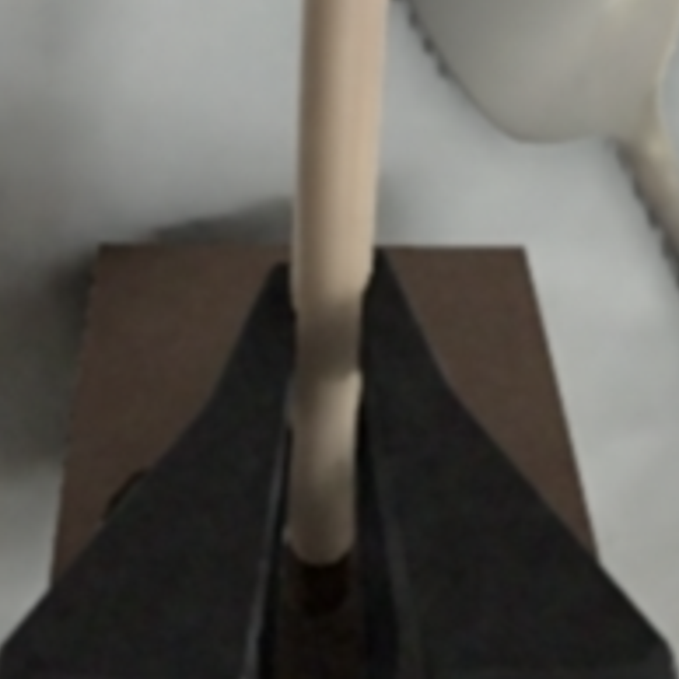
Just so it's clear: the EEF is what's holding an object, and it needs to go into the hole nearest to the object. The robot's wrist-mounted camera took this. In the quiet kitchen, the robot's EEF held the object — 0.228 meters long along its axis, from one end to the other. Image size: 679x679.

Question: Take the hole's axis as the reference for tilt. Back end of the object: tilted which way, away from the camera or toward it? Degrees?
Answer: Away from the camera, 8°
